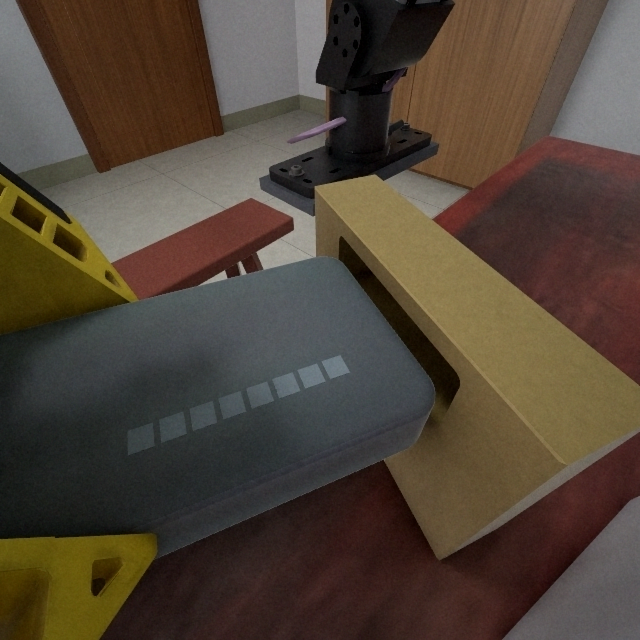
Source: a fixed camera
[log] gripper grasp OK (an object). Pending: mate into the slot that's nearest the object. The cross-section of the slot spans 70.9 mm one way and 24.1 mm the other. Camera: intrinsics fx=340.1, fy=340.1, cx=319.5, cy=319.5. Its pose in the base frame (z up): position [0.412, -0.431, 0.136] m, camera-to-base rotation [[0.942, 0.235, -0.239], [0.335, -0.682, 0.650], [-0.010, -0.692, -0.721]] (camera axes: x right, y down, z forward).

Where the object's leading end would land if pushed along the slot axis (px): (384, 331)

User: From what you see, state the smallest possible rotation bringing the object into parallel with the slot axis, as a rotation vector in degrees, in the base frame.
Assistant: [0, 0, 0]
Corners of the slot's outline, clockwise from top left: (339, 232), (463, 380), (438, 426), (337, 282)

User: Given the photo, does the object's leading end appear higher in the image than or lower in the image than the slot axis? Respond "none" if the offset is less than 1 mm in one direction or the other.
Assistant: Lower

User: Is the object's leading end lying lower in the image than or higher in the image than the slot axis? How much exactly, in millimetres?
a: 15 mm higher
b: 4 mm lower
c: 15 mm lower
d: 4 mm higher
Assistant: b
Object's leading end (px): (377, 333)
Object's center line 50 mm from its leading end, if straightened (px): (230, 382)
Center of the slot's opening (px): (382, 317)

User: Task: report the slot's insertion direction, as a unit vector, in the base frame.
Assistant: [0.74, 0.67, 0.00]

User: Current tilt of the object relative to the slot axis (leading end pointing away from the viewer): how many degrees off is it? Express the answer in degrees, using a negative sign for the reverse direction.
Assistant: 0
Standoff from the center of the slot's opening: 2 mm
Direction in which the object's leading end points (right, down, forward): [0.93, -0.28, 0.26]
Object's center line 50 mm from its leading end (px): (230, 381)

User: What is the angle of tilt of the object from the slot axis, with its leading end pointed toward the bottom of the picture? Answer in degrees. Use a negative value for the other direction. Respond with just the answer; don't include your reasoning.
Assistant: 0

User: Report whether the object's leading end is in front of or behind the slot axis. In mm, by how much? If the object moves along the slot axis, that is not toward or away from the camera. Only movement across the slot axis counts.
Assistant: Behind, 3 mm

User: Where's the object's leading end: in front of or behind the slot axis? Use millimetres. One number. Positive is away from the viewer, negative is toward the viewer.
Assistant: 3

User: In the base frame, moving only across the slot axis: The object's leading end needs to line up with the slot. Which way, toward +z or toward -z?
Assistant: +z
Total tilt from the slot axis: 0 degrees
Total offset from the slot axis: 5 mm
